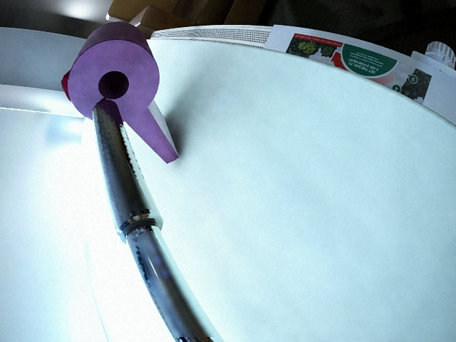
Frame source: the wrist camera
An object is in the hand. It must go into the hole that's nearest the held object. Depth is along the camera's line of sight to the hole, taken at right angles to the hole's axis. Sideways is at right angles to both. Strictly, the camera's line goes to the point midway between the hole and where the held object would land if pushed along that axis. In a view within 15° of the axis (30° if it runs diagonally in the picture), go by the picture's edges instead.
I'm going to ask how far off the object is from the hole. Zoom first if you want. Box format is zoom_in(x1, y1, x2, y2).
zoom_in(50, 20, 190, 160)
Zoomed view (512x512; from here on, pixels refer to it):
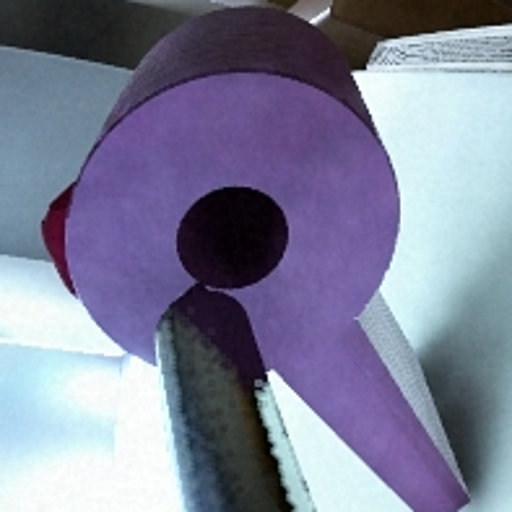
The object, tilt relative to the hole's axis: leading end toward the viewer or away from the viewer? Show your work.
If it were straight, the object would be seen about 29° from end-on
It's seen about 23° from end-on
Its back end leans 29 - 23 = 6° toward the viewer, so its leading end points away from the viewer
Answer: away
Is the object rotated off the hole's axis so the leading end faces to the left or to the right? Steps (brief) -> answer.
Leading end at [194, 288]
30 mm back along its center line: [227, 445]
If it were straight, that would be at [189, 483]
The difference has a component of 39.6 px to the right
At about 12.67 px/mm, that's 39.6 / 12.67 = 3.1 mm
Its back end leans asin(3.1 / 30) = 6° that way, so its leading end points to the left
Answer: left
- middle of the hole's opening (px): [232, 239]
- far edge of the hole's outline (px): [229, 289]
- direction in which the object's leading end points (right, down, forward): [-0.54, -0.65, 0.53]
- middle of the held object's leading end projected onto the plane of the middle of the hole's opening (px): [197, 248]
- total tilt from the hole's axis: 9°
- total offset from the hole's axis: 4.3 mm
